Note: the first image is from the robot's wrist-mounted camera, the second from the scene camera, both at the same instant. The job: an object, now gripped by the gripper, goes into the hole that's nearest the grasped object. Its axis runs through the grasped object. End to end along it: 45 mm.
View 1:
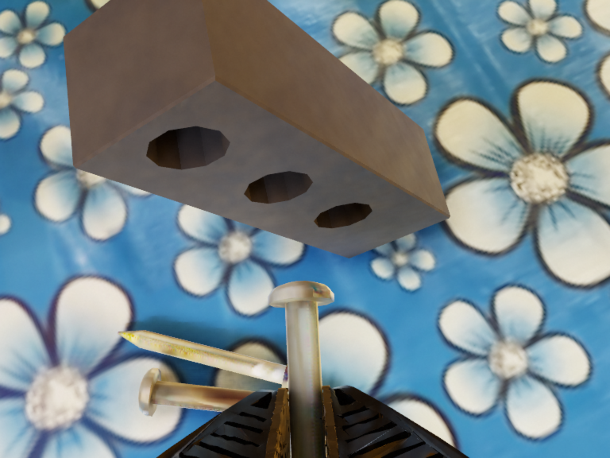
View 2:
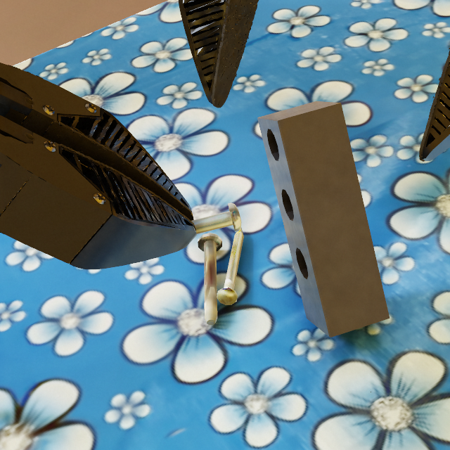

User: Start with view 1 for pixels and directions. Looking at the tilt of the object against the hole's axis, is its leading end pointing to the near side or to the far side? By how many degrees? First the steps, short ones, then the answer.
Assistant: If it were straight, the object would be seen about 74° from end-on
It's seen about 79° from end-on
Its rear end leans 79 - 74 = 5° to the far side, so its leading end points to the near side
Answer: Near side, 5°

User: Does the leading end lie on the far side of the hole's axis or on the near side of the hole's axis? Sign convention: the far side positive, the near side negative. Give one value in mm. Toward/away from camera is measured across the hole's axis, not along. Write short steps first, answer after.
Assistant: View 1: leading end at [300, 283], hole at [278, 188]
View 2: leading end at [239, 215], hole at [287, 205]
Let g be the gap along the axis, d the offset away from view 1's camera, and s the offset to the right in view 1
s ≈ 0.3 mm
In view 1 it looks 17.2 mm out along the axis: 0.9 g + 0.43 d = 17.2
In view 2 it looks -1.3 mm across the axis (down is positive): 0.73 d + 0.68 s = -1.3
Solving: g = 20.1 mm, d = -2.1 mm
Answer: -2.1

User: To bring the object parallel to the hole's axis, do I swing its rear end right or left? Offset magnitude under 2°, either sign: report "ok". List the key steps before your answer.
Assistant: Leading end at [300, 283]
20 mm back along its center line: [306, 401]
If it were straight, that would be at [324, 398]
The difference has a component of 18.6 px left
At about 6.04 px/mm, that's 18.6 / 6.04 = 3.1 mm
Its rear end leans asin(3.1 / 20) = 9° that way, so its leading end points right
Answer: Right
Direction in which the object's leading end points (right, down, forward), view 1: [-0.05, -0.96, 0.28]
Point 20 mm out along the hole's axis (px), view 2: [239, 219]
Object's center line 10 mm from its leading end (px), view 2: [215, 222]
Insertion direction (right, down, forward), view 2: [0.94, -0.28, 0.17]
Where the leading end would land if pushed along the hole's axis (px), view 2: [287, 201]
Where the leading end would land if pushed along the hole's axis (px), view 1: [279, 183]

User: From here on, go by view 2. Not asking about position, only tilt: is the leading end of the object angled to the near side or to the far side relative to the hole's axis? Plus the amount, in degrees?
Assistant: Near side, 10°
